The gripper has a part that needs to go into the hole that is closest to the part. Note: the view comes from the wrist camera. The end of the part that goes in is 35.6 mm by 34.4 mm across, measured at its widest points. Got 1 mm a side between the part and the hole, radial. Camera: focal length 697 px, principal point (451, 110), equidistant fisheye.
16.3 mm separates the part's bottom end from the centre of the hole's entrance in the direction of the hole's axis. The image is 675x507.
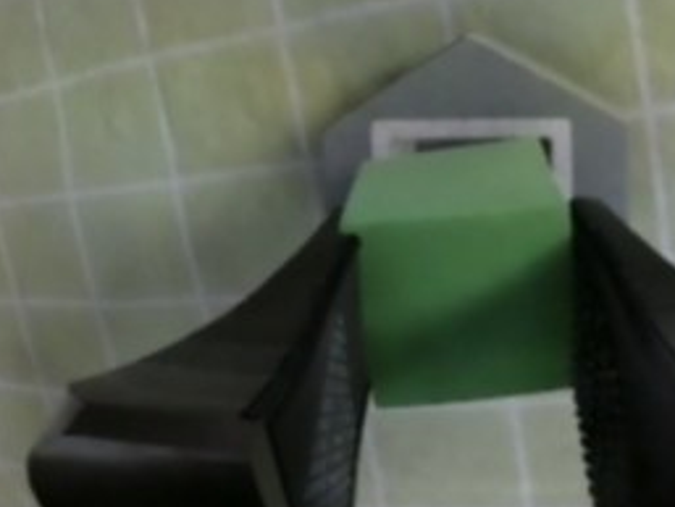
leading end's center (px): (460, 228)
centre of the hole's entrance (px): (470, 217)
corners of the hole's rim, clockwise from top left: (386, 138), (552, 136), (554, 296), (394, 290)
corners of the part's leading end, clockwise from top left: (359, 158), (538, 134), (554, 289), (388, 311)
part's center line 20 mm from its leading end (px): (463, 272)
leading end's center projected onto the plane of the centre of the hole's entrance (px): (475, 209)
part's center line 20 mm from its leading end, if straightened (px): (435, 257)

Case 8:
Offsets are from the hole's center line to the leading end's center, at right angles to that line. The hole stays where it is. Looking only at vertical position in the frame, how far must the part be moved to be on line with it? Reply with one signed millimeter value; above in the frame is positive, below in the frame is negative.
-2.1 mm

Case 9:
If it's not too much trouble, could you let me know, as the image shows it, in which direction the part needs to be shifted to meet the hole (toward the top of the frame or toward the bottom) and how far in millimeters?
Toward the bottom of the frame, 2.1 mm

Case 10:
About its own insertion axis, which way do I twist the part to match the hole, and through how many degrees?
Clockwise, through 5 degrees.

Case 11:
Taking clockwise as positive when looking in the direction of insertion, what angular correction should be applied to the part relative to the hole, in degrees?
5°

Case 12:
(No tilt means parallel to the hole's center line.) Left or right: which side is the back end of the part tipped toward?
Right

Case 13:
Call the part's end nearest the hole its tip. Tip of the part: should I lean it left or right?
Right.

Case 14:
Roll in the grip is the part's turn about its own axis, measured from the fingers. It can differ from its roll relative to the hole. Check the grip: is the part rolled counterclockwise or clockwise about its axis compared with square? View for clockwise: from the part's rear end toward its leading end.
counterclockwise

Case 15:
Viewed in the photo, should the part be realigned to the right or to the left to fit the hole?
Left

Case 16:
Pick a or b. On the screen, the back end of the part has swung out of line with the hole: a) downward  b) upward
a

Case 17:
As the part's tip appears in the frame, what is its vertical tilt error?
Tip tilted up
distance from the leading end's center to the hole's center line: 0.24 cm
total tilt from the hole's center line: 16°
